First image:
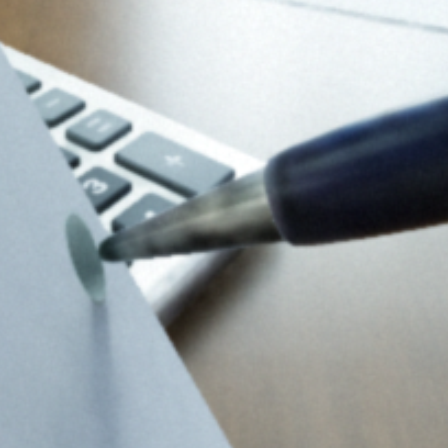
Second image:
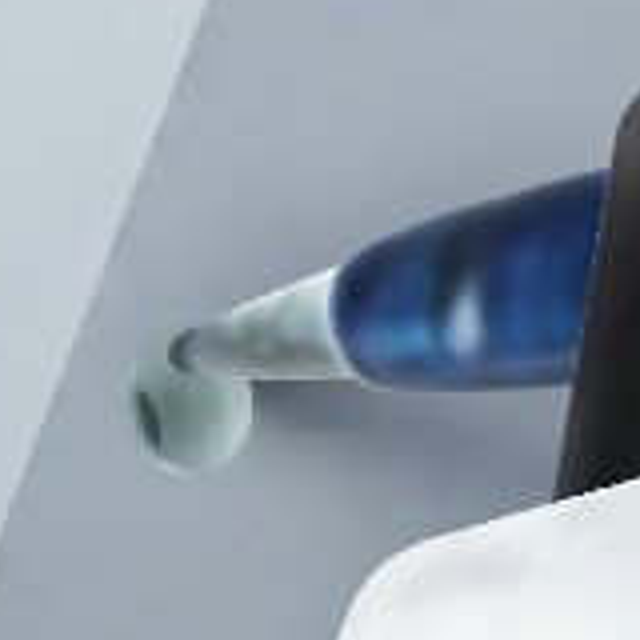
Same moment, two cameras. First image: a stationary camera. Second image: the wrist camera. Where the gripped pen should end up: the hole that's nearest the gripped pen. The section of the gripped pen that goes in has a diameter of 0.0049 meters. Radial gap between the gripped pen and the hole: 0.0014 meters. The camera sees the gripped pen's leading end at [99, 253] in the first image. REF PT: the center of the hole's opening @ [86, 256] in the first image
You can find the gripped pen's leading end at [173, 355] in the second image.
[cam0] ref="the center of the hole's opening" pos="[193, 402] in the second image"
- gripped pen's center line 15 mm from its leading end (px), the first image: [256, 209]
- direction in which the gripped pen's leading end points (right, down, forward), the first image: [-0.92, 0.30, 0.24]
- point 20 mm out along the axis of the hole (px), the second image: [394, 329]
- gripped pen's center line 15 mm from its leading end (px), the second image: [354, 324]
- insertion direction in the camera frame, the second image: [-0.67, 0.31, 0.67]
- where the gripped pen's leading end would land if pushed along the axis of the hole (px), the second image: [170, 357]
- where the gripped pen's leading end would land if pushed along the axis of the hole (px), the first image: [95, 254]

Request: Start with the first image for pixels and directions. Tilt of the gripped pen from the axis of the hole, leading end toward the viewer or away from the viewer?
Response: away

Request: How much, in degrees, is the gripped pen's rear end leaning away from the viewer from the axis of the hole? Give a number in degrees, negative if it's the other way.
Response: -8

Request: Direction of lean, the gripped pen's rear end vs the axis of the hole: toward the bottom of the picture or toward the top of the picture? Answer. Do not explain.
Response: down

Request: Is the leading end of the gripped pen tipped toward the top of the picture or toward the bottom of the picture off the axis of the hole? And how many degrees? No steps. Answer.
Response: 5 degrees up

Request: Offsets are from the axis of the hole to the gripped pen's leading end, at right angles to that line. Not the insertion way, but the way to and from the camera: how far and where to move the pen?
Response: 2.8 mm closer to the camera

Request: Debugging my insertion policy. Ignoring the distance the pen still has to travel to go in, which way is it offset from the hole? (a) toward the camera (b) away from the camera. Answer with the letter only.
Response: b
